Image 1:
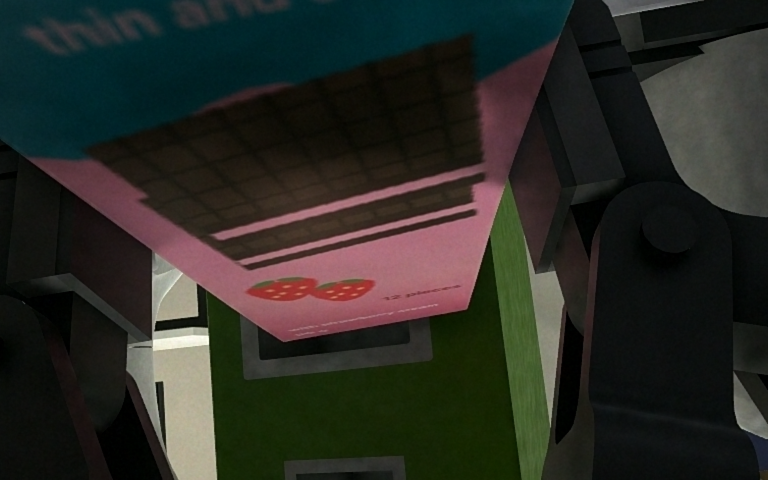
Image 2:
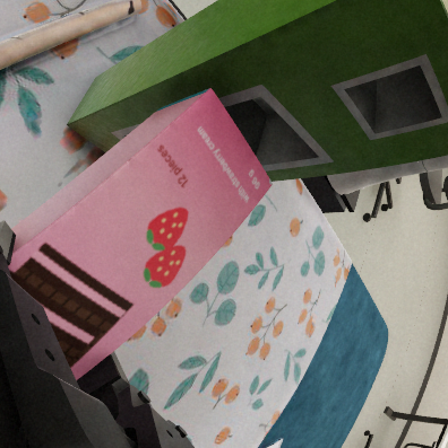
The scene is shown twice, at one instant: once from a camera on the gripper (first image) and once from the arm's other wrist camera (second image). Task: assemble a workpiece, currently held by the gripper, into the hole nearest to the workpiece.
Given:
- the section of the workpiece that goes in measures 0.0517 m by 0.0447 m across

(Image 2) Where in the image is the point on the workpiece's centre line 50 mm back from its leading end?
[137, 215]

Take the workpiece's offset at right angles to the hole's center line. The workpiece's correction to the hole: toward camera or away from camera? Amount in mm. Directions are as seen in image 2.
Away from camera, 10 mm.

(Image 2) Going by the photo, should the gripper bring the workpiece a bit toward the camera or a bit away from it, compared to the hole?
A bit away from the camera, 10 mm.

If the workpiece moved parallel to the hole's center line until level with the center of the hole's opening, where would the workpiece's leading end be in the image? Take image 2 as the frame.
[223, 115]

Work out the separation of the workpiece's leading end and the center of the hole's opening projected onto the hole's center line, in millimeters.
16 mm

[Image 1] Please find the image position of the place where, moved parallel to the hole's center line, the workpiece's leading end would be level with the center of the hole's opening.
[385, 253]

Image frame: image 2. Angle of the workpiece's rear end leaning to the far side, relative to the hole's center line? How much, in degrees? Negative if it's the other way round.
-9

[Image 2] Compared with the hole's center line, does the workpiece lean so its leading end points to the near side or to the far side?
far side

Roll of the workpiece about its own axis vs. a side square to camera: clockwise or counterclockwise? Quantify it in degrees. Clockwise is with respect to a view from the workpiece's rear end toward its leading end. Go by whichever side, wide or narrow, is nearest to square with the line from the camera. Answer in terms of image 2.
clockwise, 20°

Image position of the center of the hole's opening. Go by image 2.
[256, 137]

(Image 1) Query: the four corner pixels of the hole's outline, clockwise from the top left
[249, 221], [395, 192], [412, 344], [259, 360]

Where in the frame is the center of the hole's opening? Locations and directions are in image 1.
[325, 279]

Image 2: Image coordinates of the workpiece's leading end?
[214, 142]

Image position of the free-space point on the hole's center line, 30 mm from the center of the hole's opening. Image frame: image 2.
[239, 190]

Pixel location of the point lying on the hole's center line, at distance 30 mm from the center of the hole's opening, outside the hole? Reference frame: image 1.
[273, 272]

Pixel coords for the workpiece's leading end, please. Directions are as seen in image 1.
[363, 248]

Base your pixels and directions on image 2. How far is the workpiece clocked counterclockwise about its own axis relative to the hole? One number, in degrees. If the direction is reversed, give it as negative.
5

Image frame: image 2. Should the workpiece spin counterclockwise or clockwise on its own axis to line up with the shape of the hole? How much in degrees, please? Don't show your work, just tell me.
clockwise, 5°

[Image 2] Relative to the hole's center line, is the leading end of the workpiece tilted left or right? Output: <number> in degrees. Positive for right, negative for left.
20

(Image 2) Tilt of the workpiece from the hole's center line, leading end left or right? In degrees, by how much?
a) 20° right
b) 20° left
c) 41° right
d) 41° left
a

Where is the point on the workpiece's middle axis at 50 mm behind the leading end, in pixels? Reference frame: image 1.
[344, 186]
